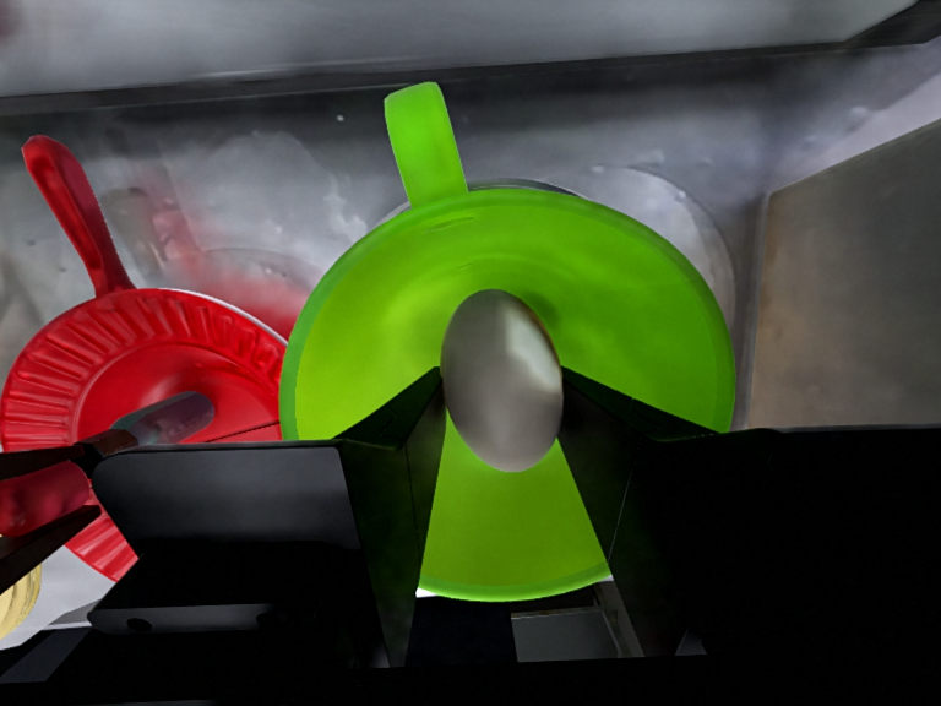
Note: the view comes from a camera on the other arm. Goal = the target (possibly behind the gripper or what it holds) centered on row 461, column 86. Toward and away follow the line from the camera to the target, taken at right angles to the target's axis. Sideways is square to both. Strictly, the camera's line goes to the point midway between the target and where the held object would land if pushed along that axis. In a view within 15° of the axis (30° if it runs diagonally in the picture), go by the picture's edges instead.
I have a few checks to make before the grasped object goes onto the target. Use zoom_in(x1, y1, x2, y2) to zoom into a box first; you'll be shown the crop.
zoom_in(0, 400, 160, 560)
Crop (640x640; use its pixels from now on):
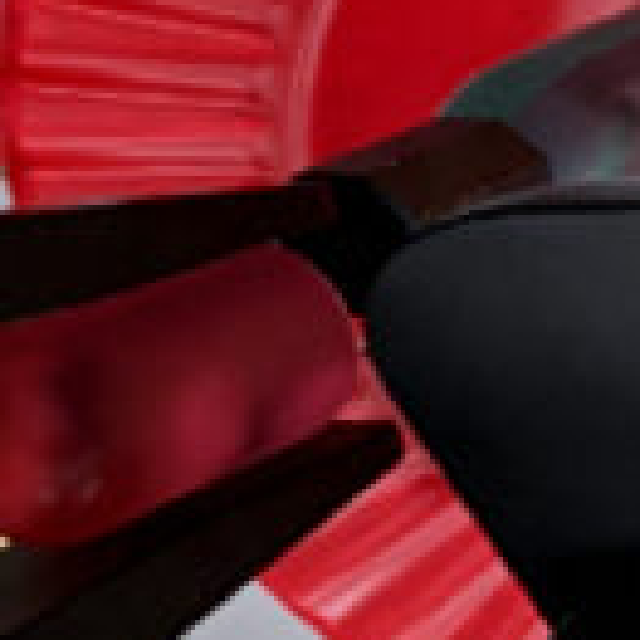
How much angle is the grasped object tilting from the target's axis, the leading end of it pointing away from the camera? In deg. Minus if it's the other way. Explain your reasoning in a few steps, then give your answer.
Leading end at (280, 332)
10 mm back along its center line: (122, 394)
If it were straight, that would be at (143, 399)
The difference has a component of 17.4 px further from the camera
At about 10.23 px/mm, that's 17.4 / 10.23 = 1.7 mm
Its rear end leans asin(1.7 / 10) = 10° that way, so its leading end points nearer to the camera
Answer: -10
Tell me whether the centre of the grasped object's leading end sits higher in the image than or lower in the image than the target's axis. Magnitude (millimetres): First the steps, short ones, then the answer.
Leading end at (280, 332), target at (344, 246)
Gap along the axis ≈ 6.0 mm
Pushed straight on, it lands at (351, 297)
Its miss has a component of 50.3 px toward the bottom of the picture
Scale that way ≈ 10.28 px/mm
Offset = 50.3 / 10.28 = 4.9 mm
Answer: Lower, 4.9 mm
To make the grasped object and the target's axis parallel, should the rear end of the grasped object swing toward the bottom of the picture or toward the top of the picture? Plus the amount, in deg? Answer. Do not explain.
Down, 7 deg
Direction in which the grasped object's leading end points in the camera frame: [0.18, -0.15, 0.97]
